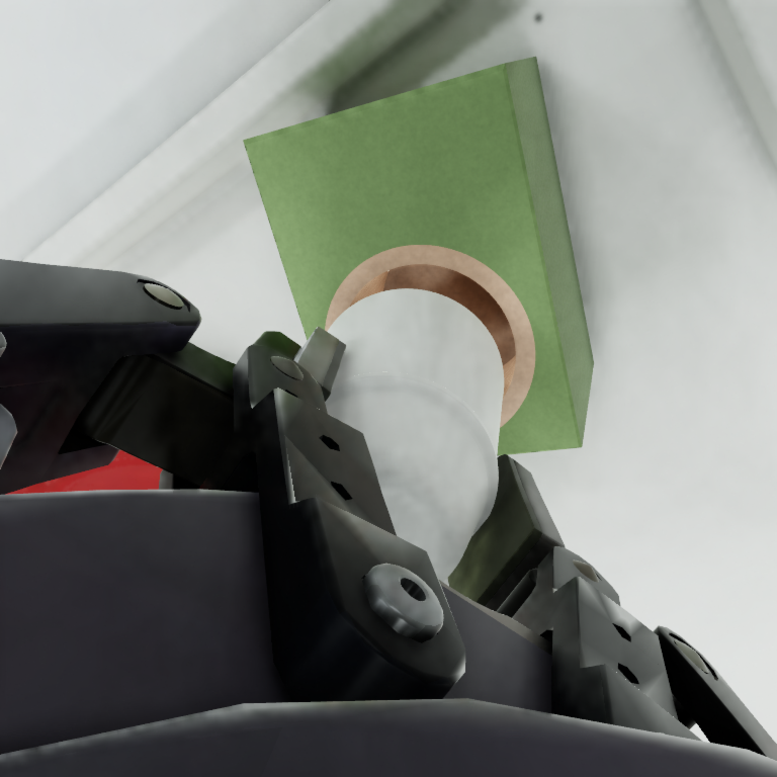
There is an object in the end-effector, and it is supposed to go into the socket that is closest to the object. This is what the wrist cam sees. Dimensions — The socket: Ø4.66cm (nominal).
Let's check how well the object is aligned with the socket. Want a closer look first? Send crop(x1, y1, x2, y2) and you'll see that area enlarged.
crop(230, 210, 630, 610)
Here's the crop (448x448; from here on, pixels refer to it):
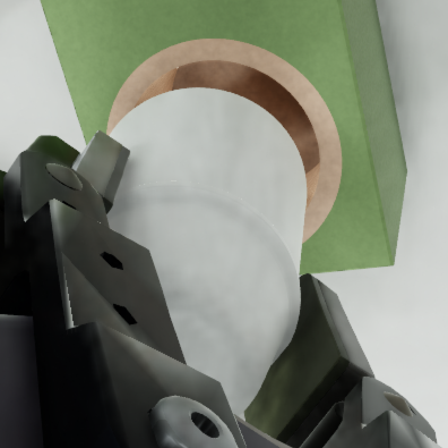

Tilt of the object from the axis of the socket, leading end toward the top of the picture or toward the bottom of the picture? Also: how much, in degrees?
down, 3°

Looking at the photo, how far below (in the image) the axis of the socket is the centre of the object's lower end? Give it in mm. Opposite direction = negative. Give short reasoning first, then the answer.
Leading end at [200, 190], socket at [219, 158]
Gap along the axis ≈ 17.5 mm
Pushed straight in, it lands at [219, 160]
Its miss has a component of 1.9 px toward the bottom of the picture
Scale that way ≈ 3.98 px/mm
Offset = 1.9 / 3.98 = 0.5 mm
=> +0.5
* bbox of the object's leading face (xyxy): [96, 87, 306, 284]
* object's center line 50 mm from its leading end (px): [176, 302]
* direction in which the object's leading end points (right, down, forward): [0.10, -0.37, 0.92]
